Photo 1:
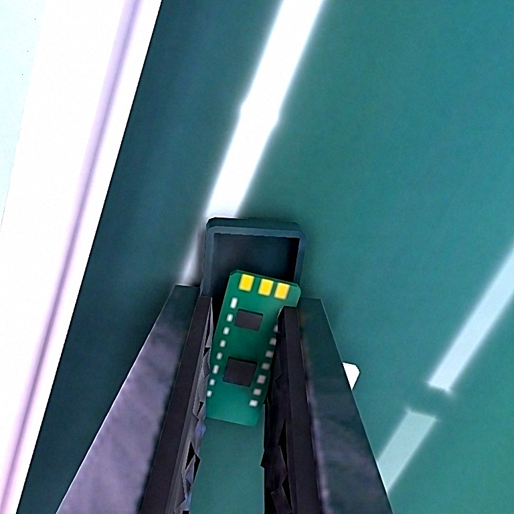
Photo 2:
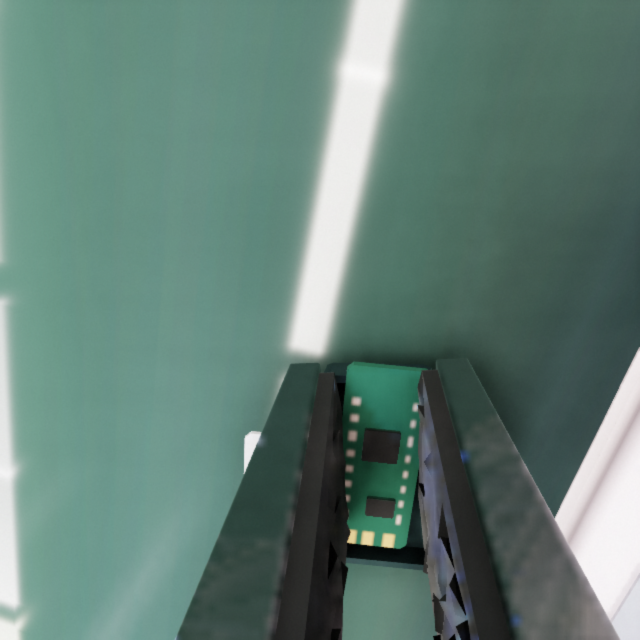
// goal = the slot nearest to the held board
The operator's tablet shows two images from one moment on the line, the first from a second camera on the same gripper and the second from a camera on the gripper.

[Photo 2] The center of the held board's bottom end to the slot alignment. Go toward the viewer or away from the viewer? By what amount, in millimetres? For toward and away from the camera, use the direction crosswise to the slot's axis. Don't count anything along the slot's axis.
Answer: Away, 4.5 mm
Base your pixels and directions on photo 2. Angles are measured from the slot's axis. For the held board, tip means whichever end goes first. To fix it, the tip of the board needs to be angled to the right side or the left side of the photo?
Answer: It needs to be angled to the right side.
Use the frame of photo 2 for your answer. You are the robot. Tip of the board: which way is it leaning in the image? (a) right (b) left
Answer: b
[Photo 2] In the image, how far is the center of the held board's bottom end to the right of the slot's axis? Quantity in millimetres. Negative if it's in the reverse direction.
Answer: -0.7
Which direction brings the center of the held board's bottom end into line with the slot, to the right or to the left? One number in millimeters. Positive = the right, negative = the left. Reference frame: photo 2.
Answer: +0.7
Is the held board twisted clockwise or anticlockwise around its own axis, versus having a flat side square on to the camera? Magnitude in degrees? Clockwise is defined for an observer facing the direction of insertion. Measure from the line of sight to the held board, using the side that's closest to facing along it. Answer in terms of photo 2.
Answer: Clockwise, 8°
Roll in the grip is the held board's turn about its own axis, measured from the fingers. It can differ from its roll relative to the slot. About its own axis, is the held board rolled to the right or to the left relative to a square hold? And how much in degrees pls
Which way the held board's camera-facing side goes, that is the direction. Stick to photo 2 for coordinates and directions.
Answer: Right, 8°
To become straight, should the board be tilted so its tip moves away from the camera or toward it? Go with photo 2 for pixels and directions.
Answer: It should be tilted so its tip moves toward the camera.
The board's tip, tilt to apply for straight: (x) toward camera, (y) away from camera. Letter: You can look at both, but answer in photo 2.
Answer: x
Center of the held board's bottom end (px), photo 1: (244, 351)
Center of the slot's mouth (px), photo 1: (247, 323)
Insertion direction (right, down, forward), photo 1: [-0.12, -0.42, 0.90]
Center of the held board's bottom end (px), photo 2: (378, 457)
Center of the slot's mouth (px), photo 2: (379, 478)
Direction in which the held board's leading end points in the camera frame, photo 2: [0.08, -0.35, 0.93]
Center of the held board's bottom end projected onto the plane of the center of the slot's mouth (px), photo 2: (379, 452)
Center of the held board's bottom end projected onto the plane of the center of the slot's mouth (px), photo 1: (243, 346)
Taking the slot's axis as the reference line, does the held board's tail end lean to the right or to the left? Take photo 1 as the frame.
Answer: Left
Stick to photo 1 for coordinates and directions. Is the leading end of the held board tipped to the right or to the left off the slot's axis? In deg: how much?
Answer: Right, 8°
